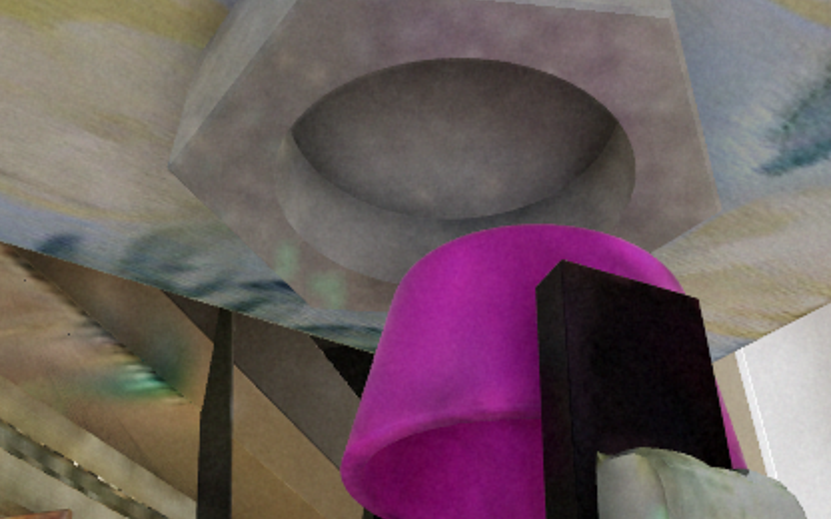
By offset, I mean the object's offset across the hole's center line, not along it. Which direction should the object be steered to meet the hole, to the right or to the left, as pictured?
It should be steered to the left.

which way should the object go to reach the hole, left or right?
left

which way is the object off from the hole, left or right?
right

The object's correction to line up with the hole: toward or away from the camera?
Toward

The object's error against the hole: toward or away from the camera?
Away

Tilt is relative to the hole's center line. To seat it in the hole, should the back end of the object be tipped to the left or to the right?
right

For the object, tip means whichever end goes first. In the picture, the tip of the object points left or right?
right
